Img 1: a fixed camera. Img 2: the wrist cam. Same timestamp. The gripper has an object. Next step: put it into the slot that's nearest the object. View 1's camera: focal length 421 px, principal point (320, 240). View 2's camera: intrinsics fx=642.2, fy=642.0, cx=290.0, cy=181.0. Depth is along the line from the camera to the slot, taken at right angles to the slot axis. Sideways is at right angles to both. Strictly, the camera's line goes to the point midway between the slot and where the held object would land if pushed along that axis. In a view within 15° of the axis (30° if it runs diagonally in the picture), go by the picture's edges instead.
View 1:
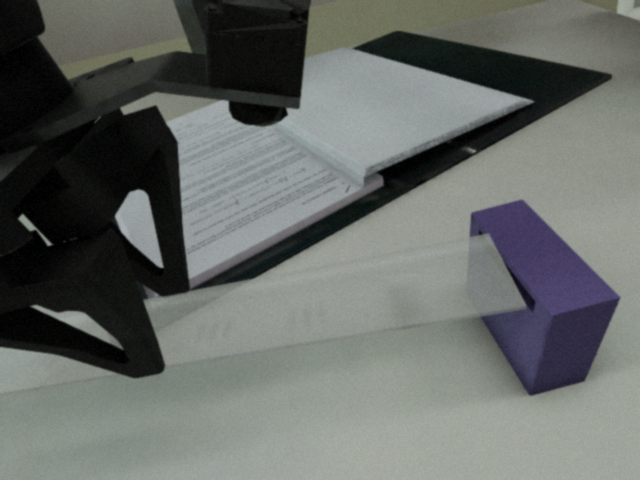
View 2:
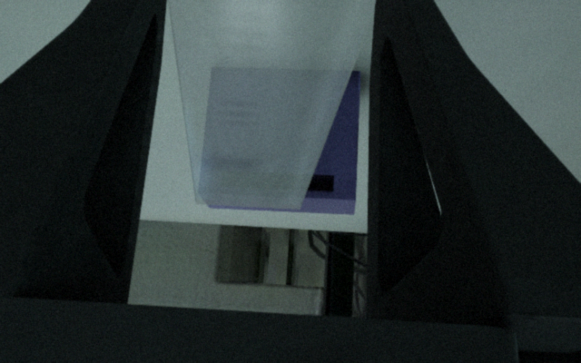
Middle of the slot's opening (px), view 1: (503, 267)
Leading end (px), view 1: (505, 267)
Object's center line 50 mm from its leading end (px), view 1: (384, 289)
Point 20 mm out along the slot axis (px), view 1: (460, 279)
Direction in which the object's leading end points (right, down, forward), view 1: [0.97, -0.20, -0.15]
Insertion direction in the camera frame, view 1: [0.97, -0.25, 0.02]
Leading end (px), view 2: (248, 204)
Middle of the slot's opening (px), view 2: (277, 181)
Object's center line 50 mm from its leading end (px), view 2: (253, 160)
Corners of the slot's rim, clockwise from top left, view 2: (222, 170), (334, 175), (333, 191), (221, 186)
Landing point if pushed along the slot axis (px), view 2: (250, 208)
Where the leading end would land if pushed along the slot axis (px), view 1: (520, 263)

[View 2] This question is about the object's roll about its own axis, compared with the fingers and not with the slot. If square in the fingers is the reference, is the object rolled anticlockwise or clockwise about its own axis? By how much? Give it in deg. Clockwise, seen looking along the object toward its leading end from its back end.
Anticlockwise, 1°

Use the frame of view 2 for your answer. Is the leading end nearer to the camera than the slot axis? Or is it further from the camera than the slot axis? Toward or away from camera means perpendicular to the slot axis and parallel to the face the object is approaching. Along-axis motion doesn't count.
Nearer

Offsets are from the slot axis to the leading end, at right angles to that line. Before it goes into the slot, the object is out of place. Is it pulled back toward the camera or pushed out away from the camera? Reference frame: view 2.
Pulled back

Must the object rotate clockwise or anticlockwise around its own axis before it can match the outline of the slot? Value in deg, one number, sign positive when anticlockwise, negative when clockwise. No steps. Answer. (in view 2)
-2

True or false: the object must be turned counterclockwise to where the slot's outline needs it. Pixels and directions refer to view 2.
False

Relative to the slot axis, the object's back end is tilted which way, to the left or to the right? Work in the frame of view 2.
Right

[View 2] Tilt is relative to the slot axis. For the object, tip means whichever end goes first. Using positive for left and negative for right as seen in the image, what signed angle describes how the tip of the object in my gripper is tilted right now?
10°

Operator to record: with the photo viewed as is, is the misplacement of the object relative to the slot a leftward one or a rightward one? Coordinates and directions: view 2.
Leftward

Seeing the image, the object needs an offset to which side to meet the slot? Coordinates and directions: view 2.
The right
